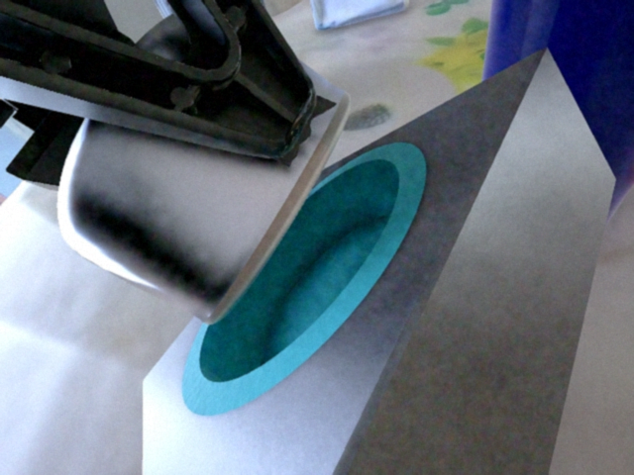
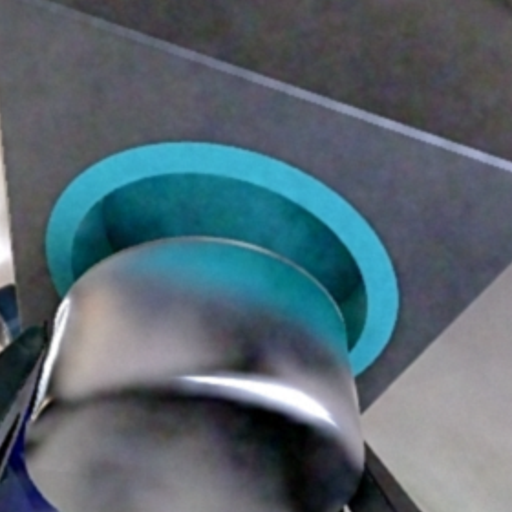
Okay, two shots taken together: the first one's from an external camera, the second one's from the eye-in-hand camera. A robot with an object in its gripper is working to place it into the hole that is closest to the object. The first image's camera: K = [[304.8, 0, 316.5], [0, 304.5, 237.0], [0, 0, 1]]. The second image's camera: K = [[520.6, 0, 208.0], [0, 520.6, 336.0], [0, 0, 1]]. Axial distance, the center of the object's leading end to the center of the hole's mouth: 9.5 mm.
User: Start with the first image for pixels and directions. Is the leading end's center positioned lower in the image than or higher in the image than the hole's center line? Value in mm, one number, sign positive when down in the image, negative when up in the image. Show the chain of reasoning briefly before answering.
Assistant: Leading end at [280, 211], hole at [289, 253]
Gap along the axis ≈ 9.5 mm
Pushed straight in, it lands at [303, 233]
Its miss has a component of 24.8 px up in the image
Scale that way ≈ 3.47 px/mm
Offset = 24.8 / 3.47 = 7.1 mm
=> -7.1

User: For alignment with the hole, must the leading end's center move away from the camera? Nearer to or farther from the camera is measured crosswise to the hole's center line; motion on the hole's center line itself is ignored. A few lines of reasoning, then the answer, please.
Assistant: The first image: leading end at [280, 211], hole at [289, 253]
The second image: leading end at [200, 352], hole at [213, 303]
Let g be the gap along the axis, d the offset away from the first image's camera, and s the offset downward in the first image
s ≈ -7.2 mm
In the first image it looks 10.1 mm out along the axis: 0.95 g + 0.3 d + 0.01 s = 10.1
In the second image it looks 0.6 mm across the axis (right is positive): 0.93 d + 0.38 s = 0.6
Solving: g = 9.6 mm, d = 3.6 mm
=> No

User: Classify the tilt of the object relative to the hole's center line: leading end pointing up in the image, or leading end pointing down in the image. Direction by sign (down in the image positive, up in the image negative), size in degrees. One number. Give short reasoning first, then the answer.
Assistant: Leading end at [280, 211]
30 mm back along its center line: [181, 151]
If it were straight, that would be at [194, 131]
The difference has a component of 23.0 px down in the image
At about 3.89 px/mm, that's 23.0 / 3.89 = 5.9 mm
Its rear end leans asin(5.9 / 30) = 11° that way, so its leading end points up in the image
=> -11

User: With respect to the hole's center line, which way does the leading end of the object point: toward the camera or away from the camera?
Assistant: Toward

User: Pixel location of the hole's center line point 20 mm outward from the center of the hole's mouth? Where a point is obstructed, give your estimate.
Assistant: [234, 205]

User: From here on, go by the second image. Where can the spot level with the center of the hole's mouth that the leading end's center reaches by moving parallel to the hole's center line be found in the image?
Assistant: [209, 323]
